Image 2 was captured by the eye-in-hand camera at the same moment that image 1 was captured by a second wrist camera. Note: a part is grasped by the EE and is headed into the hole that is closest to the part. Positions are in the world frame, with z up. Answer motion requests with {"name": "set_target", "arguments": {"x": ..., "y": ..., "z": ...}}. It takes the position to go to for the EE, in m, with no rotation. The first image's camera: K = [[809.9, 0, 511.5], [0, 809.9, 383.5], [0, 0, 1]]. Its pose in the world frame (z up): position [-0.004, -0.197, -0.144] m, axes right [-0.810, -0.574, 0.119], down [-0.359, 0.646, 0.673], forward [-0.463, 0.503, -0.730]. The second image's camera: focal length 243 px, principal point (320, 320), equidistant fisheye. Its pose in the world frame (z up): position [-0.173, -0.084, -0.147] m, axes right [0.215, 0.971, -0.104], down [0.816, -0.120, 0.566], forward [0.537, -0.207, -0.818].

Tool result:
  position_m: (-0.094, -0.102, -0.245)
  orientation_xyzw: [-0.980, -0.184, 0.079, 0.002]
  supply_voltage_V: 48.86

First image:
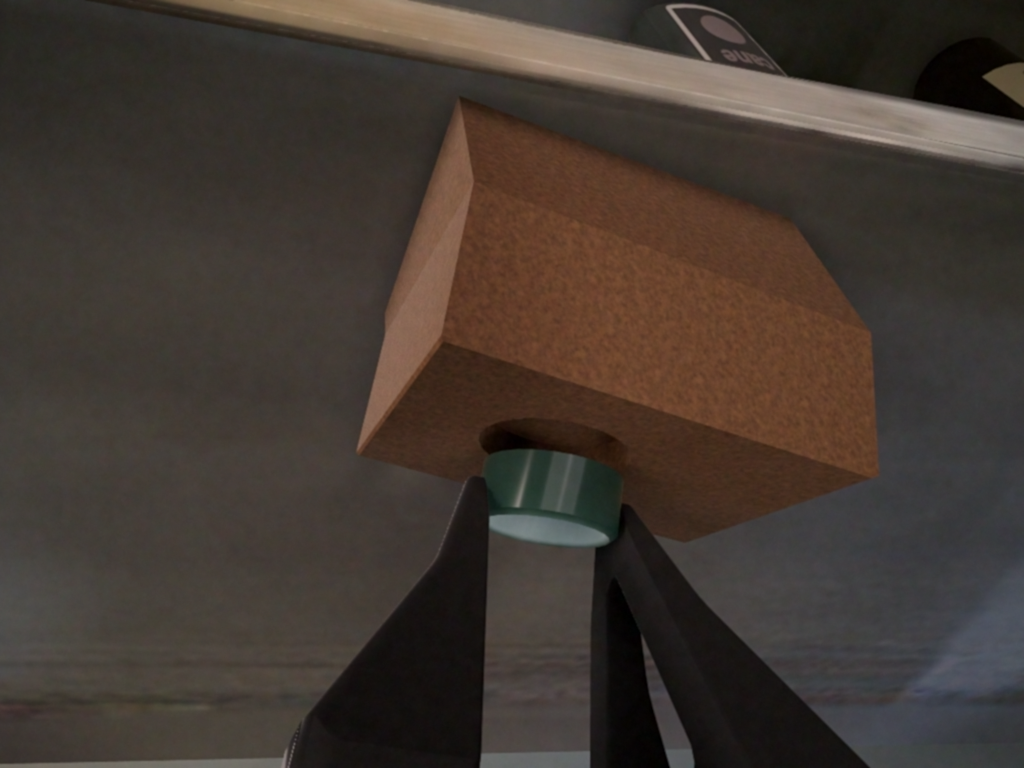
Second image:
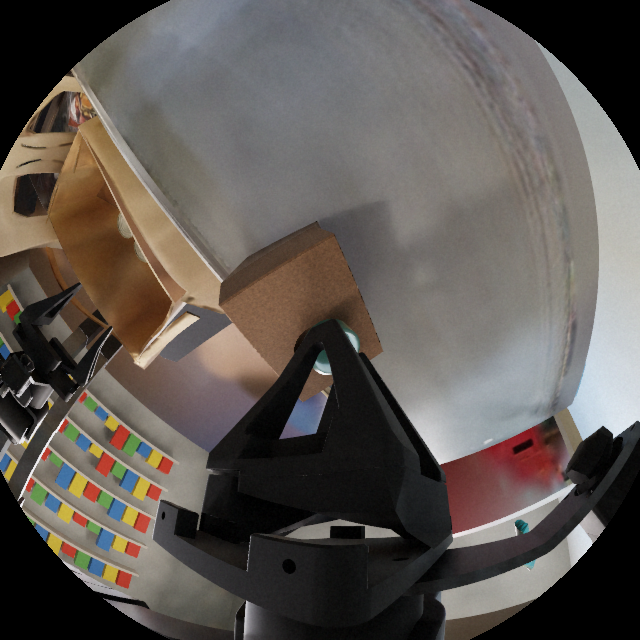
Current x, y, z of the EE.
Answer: (-0.094, -0.102, -0.245)
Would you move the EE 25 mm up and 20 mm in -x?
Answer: {"name": "set_target", "arguments": {"x": -0.114, "y": -0.102, "z": -0.220}}
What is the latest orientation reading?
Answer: [-0.980, -0.184, 0.079, 0.002]
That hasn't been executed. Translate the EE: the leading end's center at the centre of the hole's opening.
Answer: {"name": "set_target", "arguments": {"x": -0.091, "y": -0.107, "z": -0.246}}
